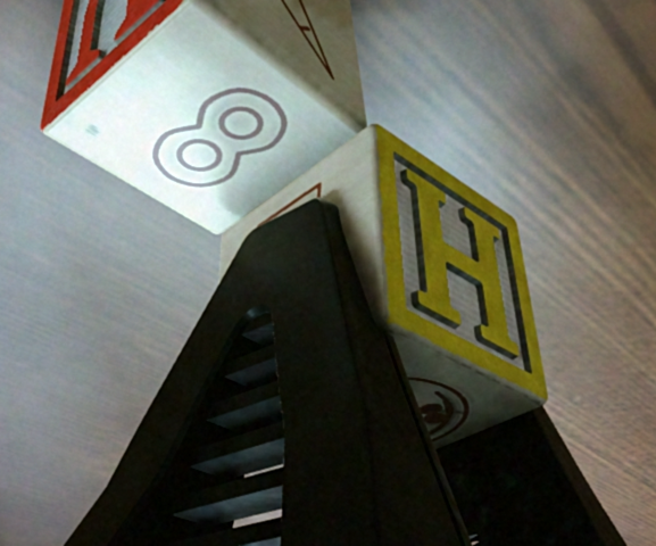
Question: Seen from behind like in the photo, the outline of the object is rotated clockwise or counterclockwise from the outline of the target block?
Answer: counterclockwise
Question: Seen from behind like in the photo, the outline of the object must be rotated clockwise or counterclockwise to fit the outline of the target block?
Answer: clockwise
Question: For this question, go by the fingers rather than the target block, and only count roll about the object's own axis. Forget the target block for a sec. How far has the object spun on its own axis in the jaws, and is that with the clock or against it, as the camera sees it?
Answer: 5 degrees against the clock
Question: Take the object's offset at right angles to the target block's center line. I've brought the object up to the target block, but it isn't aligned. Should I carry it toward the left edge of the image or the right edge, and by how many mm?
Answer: The left edge, 20.9 mm
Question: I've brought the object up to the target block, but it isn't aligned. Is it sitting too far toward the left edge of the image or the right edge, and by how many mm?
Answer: The right edge, 20.9 mm
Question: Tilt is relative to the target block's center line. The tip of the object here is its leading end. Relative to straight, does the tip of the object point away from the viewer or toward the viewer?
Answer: toward
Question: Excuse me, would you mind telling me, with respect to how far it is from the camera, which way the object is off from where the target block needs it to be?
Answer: Too far from the camera
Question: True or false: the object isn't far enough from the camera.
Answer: False
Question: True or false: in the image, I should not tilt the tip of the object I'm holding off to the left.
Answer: False
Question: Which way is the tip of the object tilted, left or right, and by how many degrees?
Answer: Right, 3 degrees
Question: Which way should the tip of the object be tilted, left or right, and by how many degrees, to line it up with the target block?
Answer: Left, 3 degrees
